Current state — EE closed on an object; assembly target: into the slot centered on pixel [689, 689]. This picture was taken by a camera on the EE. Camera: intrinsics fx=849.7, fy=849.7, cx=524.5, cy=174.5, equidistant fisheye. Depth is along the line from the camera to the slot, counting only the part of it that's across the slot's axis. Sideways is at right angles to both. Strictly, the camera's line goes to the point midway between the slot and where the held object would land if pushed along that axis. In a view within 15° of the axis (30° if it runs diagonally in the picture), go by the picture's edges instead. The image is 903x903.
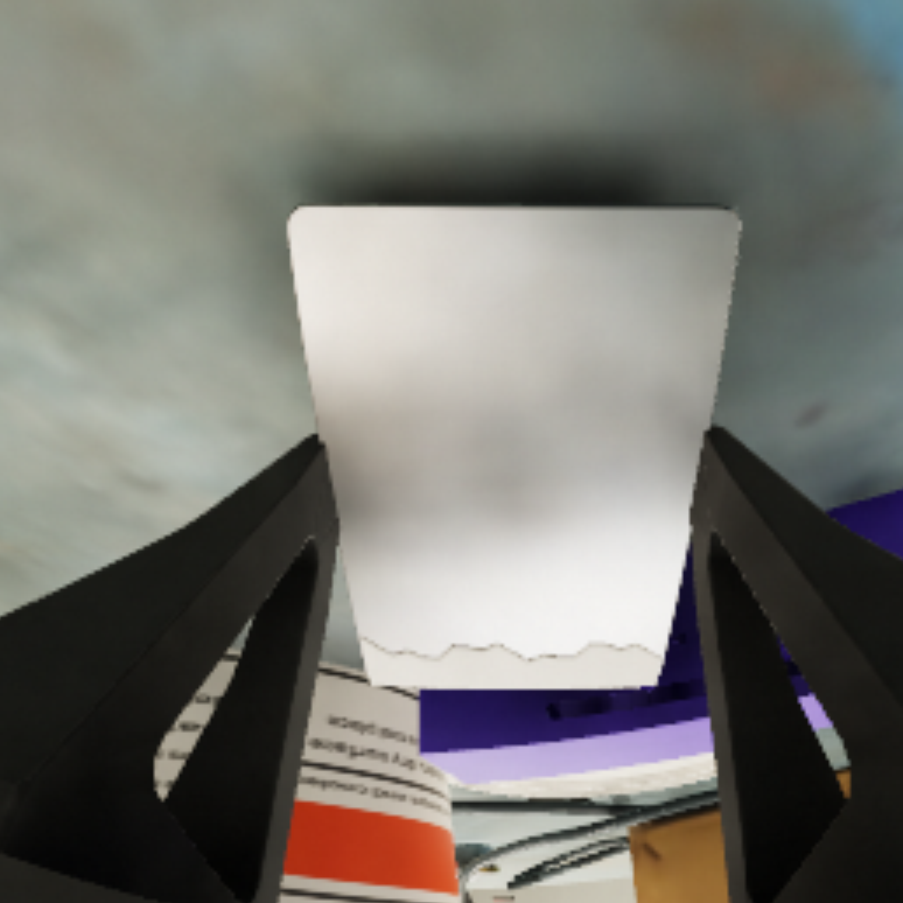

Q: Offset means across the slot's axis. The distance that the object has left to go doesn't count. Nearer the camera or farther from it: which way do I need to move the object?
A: Nearer the camera.
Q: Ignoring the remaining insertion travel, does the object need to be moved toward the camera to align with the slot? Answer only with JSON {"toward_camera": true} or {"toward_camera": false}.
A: {"toward_camera": true}
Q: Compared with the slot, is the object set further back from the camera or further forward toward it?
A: Further back
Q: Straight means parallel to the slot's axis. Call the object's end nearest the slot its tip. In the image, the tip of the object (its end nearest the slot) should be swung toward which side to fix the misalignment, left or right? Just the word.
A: right
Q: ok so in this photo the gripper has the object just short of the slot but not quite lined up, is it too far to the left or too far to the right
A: too far to the left
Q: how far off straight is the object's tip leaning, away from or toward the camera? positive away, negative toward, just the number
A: -8°
